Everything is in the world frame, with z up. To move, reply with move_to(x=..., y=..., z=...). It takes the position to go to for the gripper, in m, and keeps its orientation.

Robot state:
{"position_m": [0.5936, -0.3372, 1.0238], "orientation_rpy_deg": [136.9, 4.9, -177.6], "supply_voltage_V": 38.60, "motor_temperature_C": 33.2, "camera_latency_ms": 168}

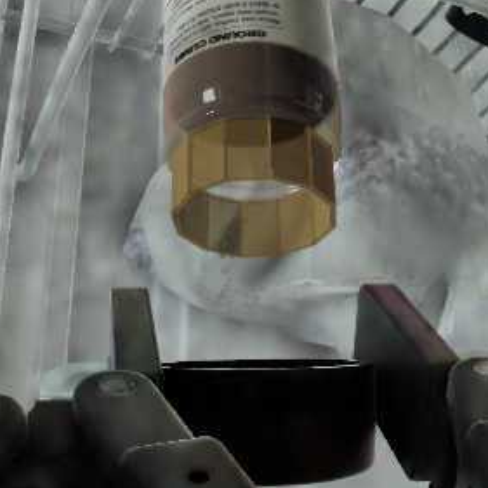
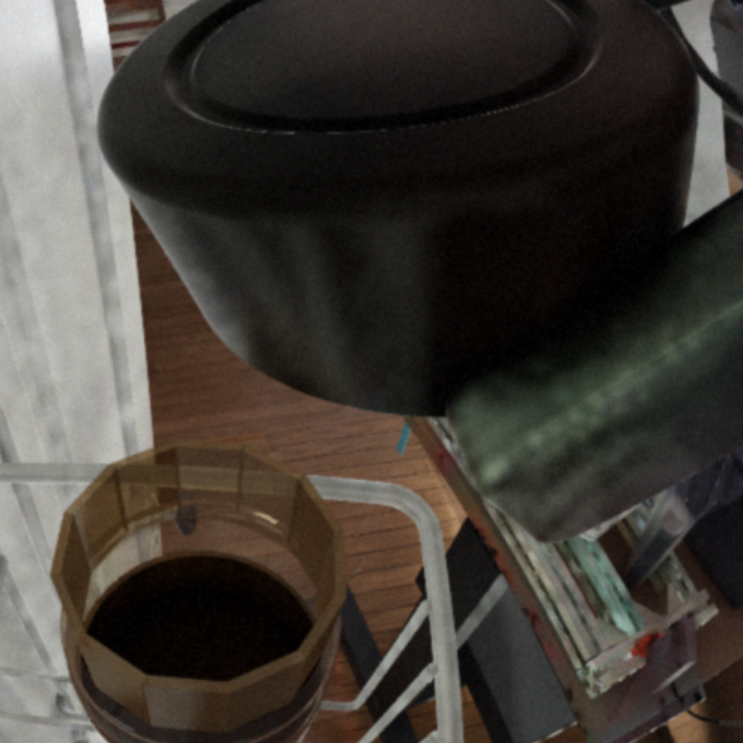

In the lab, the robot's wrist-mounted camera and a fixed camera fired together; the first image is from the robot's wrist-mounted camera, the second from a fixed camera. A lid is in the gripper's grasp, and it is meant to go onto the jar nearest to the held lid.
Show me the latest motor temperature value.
33.2 C
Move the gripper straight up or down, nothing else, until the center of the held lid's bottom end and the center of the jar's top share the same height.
move_to(x=0.5936, y=-0.3372, z=0.9808)
